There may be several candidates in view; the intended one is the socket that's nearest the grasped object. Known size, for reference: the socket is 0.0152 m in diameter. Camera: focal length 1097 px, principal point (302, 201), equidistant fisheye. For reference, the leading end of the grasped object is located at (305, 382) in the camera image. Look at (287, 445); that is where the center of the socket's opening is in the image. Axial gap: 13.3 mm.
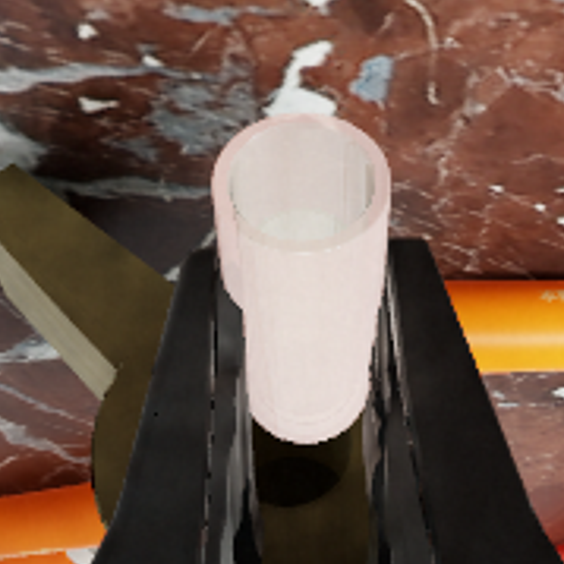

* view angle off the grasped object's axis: 27 degrees
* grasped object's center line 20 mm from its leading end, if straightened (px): (301, 284)
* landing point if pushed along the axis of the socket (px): (307, 432)
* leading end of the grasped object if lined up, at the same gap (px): (282, 396)
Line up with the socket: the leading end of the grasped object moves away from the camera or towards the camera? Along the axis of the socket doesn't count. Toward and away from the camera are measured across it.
towards
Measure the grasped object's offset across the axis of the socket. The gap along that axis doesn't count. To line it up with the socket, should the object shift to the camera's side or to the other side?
the camera's side
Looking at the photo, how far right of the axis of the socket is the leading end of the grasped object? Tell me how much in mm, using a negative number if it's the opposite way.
2.5
